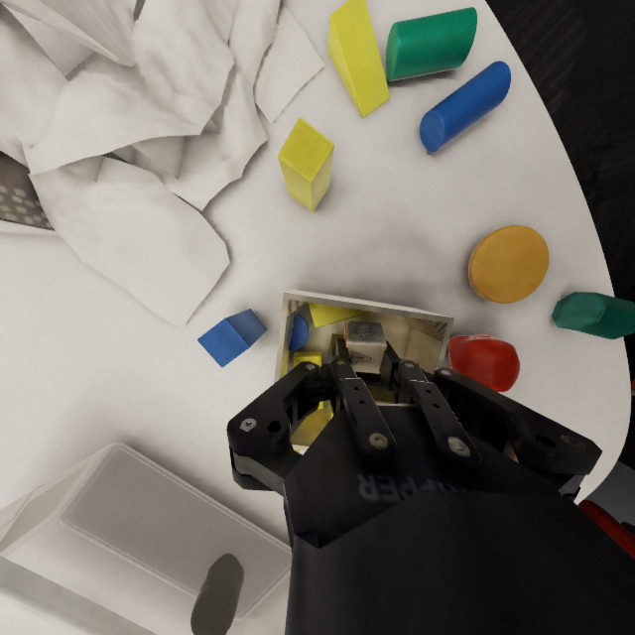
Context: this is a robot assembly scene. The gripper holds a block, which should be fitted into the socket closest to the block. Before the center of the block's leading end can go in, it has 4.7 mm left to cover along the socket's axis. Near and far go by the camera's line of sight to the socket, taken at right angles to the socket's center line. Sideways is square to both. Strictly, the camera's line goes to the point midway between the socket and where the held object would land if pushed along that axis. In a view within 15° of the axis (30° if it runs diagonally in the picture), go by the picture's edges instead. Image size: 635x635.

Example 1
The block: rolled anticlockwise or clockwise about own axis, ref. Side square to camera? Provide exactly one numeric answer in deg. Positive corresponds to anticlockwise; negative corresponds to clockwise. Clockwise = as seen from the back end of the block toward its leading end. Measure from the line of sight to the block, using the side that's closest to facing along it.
11
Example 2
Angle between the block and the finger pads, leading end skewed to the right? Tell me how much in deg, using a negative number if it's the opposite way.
0
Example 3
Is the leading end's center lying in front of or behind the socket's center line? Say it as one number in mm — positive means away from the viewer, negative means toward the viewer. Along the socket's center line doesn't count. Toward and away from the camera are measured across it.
0.4
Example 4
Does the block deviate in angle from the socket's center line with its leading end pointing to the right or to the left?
Right
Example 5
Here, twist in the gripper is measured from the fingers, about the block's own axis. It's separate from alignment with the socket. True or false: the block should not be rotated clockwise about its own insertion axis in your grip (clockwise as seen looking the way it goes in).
True
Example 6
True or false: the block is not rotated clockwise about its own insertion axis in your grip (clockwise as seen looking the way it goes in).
False
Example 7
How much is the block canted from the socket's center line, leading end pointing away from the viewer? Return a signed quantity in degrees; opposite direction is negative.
-7
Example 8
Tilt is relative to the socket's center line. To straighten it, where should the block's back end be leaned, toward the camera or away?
It should be leaned toward the camera.
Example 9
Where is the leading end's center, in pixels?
(359, 359)
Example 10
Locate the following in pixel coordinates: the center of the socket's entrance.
(358, 363)
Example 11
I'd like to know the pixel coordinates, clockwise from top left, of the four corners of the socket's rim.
(339, 346), (374, 350), (380, 382), (340, 378)
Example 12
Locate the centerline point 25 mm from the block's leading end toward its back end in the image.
(363, 336)
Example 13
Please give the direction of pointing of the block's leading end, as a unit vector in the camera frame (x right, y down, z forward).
[-0.02, 0.84, 0.54]
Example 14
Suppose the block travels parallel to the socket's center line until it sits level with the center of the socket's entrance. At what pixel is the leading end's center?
(358, 362)
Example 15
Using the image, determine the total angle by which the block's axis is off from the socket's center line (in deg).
11°
